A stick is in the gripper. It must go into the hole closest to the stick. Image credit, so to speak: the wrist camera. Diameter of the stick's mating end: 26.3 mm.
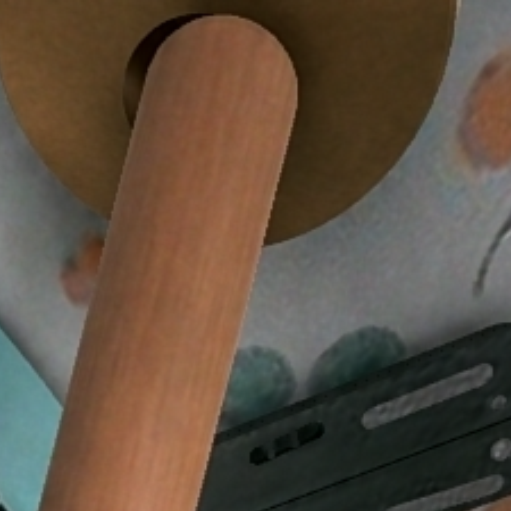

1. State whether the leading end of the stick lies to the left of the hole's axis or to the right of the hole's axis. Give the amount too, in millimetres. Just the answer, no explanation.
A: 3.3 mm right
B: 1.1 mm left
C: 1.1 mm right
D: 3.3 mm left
A
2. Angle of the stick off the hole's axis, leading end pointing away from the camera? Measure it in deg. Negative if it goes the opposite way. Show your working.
Leading end at (222, 87)
50 mm back along its center line: (150, 374)
If it were straight, that would be at (158, 365)
The difference has a component of 11.1 px further from the camera
At about 2.52 px/mm, that's 11.1 / 2.52 = 4.4 mm
Its rear end leans asin(4.4 / 50) = 5° that way, so its leading end points nearer to the camera
Answer: -5
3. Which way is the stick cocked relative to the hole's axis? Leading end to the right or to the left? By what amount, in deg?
right, 1 degree
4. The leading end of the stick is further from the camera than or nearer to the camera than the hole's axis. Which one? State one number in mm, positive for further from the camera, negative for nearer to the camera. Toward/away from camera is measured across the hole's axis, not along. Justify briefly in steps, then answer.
Leading end at (222, 87), hole at (199, 106)
Gap along the axis ≈ 2.3 mm
Pushed straight in, it lands at (225, 75)
Its miss has a component of 36.7 px nearer to the camera
Scale that way ≈ 5.74 px/mm
Offset = 36.7 / 5.74 = 6.4 mm
Answer: -6.4
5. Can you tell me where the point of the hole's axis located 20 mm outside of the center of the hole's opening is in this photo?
(175, 207)
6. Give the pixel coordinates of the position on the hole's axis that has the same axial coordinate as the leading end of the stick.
(196, 118)
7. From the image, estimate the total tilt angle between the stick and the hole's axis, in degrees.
5 degrees
